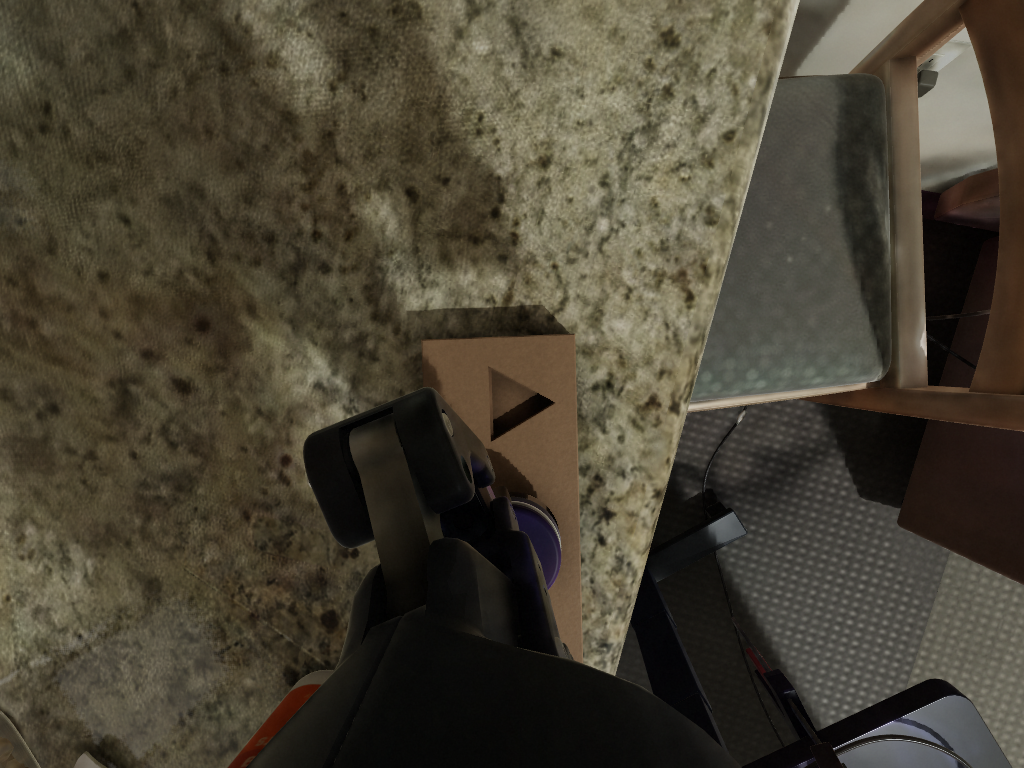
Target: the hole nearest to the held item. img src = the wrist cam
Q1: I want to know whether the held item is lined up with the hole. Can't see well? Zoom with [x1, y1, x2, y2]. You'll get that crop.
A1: [420, 420, 600, 600]
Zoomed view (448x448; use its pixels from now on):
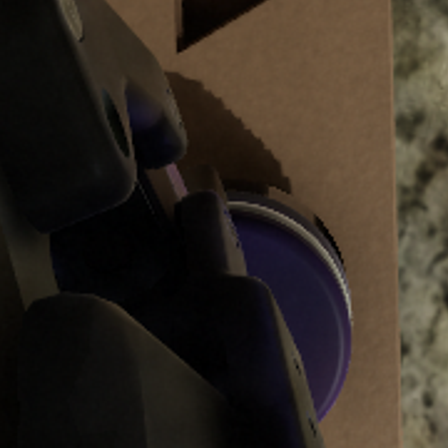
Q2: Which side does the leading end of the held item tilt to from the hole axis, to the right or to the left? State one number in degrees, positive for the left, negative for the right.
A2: 0.2
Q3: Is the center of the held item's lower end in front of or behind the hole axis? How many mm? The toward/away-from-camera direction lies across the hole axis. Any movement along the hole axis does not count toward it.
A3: in front, 2.9 mm
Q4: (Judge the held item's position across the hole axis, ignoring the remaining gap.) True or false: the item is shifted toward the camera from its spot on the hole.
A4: True
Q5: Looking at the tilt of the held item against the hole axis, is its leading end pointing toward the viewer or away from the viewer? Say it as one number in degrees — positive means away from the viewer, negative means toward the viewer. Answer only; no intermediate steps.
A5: 0.9
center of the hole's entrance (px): [237, 287]
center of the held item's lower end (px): [234, 304]
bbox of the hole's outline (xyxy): [130, 179, 347, 393]
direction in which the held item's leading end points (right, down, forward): [0.10, -0.03, 0.99]
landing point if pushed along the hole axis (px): [242, 272]
